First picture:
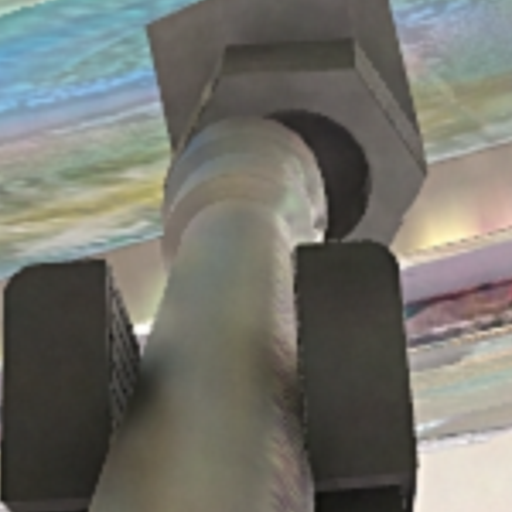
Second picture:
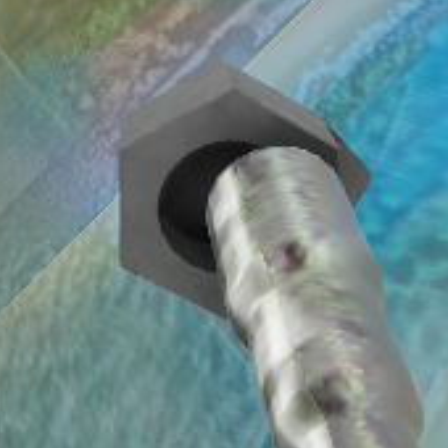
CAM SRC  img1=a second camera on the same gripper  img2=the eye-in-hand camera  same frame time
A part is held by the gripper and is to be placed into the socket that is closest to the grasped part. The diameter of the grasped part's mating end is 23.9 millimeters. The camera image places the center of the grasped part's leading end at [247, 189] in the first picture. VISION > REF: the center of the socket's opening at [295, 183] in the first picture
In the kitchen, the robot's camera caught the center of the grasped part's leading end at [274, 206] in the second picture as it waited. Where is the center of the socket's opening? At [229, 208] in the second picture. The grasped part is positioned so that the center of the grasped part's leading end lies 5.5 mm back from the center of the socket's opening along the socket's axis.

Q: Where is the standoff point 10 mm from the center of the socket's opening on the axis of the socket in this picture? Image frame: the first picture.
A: [293, 203]
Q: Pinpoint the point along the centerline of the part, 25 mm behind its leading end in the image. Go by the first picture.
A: [244, 214]
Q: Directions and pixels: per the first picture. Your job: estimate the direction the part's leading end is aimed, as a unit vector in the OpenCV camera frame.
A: [-0.04, -0.19, 0.98]
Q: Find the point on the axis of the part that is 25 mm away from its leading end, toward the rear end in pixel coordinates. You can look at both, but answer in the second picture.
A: [302, 290]
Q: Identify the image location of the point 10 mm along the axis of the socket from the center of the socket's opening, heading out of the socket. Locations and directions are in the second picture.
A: [235, 230]
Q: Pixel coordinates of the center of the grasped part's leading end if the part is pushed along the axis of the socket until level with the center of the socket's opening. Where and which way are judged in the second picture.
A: [270, 194]
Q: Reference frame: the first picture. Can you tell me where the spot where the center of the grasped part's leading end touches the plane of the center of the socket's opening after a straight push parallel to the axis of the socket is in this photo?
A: [249, 178]
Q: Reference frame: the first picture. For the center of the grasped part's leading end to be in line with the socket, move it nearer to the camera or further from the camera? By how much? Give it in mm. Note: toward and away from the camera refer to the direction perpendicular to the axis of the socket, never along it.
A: Further, 0.1 mm
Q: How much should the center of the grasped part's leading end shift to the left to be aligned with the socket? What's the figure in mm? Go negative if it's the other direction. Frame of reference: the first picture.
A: -7.6
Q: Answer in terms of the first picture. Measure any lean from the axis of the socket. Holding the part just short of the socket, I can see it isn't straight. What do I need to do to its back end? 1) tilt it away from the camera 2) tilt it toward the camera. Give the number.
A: 1
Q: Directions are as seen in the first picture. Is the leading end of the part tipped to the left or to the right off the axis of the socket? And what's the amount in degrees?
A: Left, 1°
